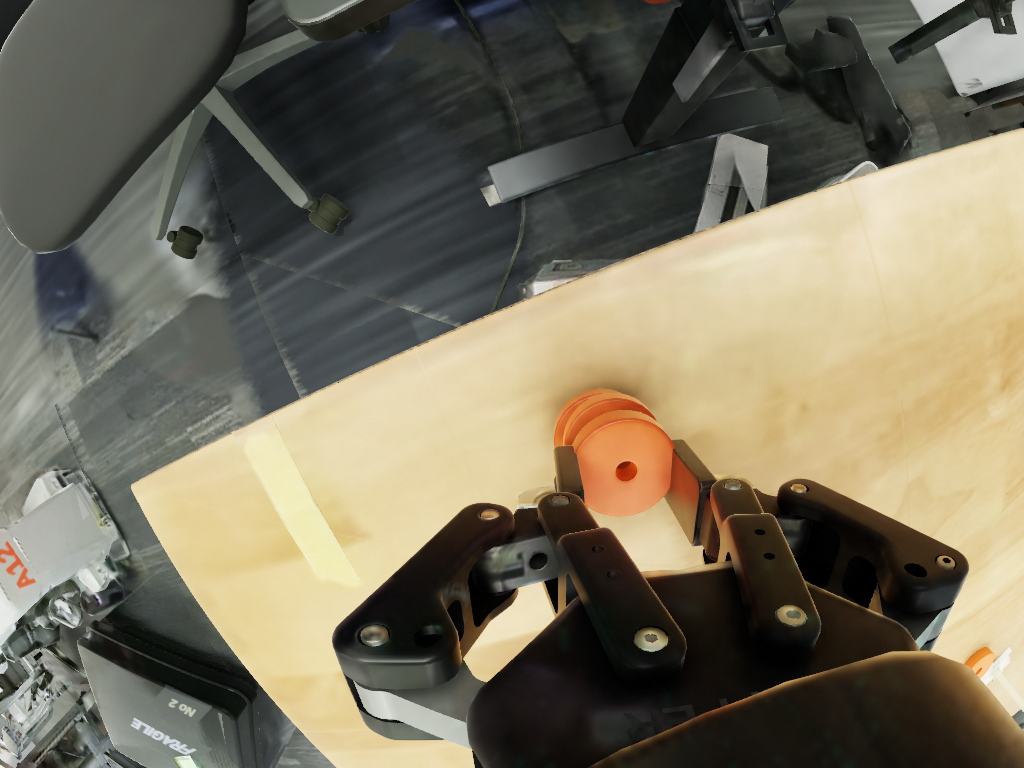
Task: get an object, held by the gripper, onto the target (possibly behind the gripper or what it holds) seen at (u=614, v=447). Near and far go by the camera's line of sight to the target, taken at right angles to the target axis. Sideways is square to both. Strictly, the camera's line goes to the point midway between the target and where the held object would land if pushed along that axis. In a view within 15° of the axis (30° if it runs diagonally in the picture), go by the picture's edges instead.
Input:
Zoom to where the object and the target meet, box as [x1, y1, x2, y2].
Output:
[520, 340, 710, 530]
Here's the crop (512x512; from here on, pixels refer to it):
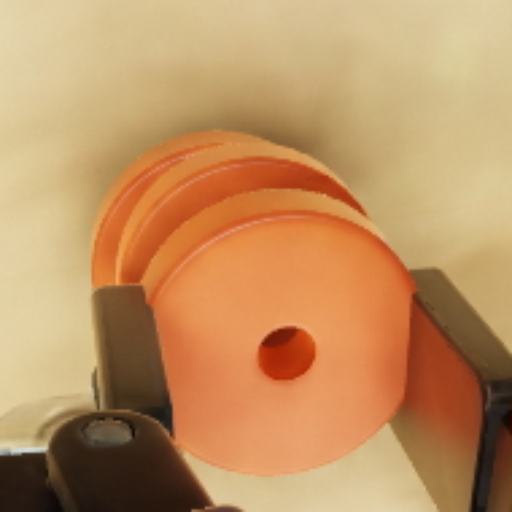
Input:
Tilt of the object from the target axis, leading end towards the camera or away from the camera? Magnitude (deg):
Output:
Towards, 3.4 degrees
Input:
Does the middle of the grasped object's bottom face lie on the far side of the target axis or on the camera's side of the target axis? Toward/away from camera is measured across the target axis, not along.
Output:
Far side
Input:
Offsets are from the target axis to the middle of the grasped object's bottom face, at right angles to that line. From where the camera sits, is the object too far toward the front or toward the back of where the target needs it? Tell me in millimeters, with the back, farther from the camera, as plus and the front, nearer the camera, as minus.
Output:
+2 mm
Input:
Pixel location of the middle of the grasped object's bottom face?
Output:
(270, 318)
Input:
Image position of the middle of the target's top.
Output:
(254, 290)
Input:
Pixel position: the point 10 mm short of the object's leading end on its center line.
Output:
(283, 351)
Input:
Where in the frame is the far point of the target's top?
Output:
(298, 404)
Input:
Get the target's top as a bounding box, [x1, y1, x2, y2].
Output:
[118, 158, 386, 413]
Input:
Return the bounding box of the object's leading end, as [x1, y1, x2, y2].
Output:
[130, 185, 404, 441]
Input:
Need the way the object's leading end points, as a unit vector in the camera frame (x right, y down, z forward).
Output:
[0.03, -0.26, 0.96]
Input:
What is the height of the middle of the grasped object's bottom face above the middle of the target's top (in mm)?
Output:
6 mm
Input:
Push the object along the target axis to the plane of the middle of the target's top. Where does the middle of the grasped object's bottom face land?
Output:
(263, 302)
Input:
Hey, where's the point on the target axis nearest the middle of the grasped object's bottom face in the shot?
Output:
(260, 306)
